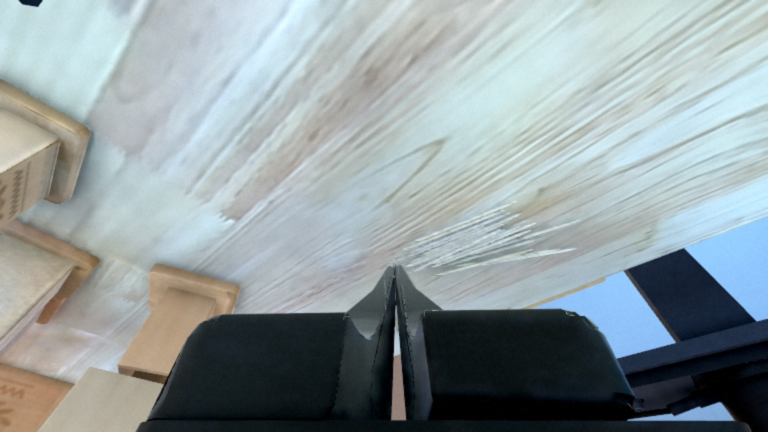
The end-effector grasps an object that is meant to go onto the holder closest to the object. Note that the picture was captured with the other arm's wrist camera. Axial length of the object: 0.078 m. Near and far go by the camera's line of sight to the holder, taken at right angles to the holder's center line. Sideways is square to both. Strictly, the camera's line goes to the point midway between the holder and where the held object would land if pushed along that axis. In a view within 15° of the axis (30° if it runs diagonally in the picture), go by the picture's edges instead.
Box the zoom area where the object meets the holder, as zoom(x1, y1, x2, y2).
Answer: zoom(40, 262, 210, 432)
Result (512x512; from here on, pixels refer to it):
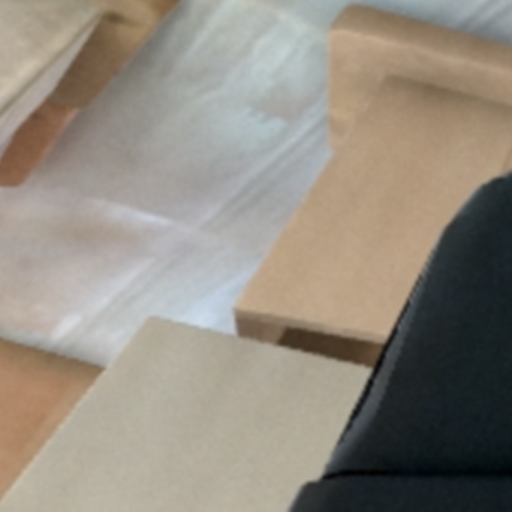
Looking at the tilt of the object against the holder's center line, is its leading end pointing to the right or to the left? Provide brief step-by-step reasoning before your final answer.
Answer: Leading end at [281, 387]
10 mm back along its center line: [244, 444]
If it were straight, that would be at [247, 445]
The difference has a component of 3.7 px to the left
At about 6.22 px/mm, that's 3.7 / 6.22 = 0.6 mm
Its rear end leans asin(0.6 / 10) = 3° that way, so its leading end points to the right
=> Right
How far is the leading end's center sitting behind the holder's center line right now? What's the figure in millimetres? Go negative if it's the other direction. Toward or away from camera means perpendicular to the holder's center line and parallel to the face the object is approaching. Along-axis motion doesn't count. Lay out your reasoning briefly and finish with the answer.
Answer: Leading end at [281, 387], holder at [327, 355]
Gap along the axis ≈ 4.5 mm
Pushed straight on, it lands at [295, 362]
Its miss has a component of 14.4 px away from the viewer
Scale that way ≈ 1.9 px/mm
Offset = 14.4 / 1.9 = 7.6 mm
=> 7.6
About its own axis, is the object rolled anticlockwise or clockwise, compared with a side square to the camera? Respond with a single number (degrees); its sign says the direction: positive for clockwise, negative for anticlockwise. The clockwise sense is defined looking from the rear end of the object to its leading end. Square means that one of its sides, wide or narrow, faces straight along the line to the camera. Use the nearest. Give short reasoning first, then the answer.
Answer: Across its leading end, its midline runs from [157, 358] to [398, 413]
Square to the camera, that would run from [157, 351] to [394, 419]
So it's rolled about 11° anticlockwise
=> -11
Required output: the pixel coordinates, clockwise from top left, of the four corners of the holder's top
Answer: [229, 306], [420, 341], [411, 397], [238, 368]
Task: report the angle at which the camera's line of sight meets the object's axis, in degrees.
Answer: 74°
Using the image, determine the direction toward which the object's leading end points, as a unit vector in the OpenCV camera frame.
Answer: [0.06, -0.62, 0.78]
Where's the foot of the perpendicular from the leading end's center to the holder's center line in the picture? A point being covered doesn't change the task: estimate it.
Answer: [313, 380]
